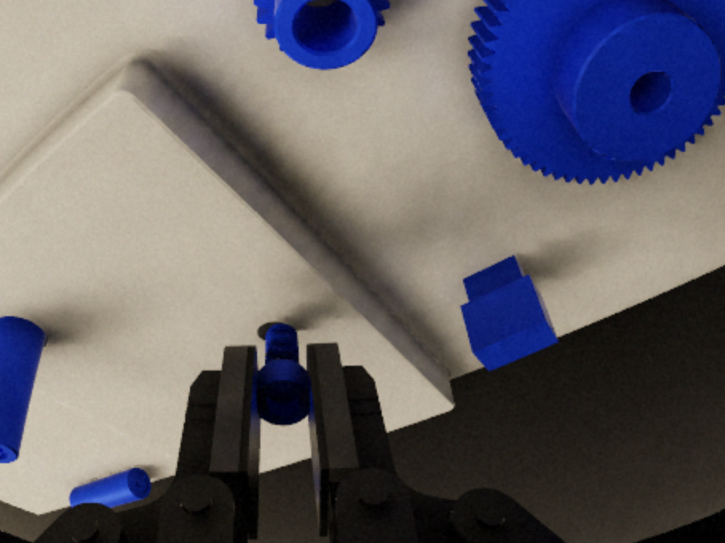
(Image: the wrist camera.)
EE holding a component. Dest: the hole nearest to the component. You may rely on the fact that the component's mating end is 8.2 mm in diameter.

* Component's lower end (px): [281, 335]
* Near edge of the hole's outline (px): [274, 322]
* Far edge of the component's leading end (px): [281, 349]
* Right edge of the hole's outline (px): [291, 332]
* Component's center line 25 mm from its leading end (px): [283, 394]
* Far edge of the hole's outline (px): [274, 342]
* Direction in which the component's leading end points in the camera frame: [-0.08, -0.49, 0.87]
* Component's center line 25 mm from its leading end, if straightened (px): [284, 422]
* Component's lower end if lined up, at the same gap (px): [274, 343]
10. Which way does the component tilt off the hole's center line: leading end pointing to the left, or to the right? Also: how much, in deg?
0°
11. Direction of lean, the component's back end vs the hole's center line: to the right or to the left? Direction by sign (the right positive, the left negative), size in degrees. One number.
0
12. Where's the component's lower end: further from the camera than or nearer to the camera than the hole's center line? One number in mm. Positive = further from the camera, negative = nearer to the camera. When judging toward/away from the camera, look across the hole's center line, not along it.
-3.3
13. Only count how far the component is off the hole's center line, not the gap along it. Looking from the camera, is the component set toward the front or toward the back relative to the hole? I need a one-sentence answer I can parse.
It is set toward the front.
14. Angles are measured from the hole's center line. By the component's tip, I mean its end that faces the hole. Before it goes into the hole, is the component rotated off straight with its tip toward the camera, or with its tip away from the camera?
It's rotated with its tip away from the camera.
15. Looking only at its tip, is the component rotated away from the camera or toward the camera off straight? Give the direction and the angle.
Away from the camera, 23°
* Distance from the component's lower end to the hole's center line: 3.8 mm
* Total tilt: 23°
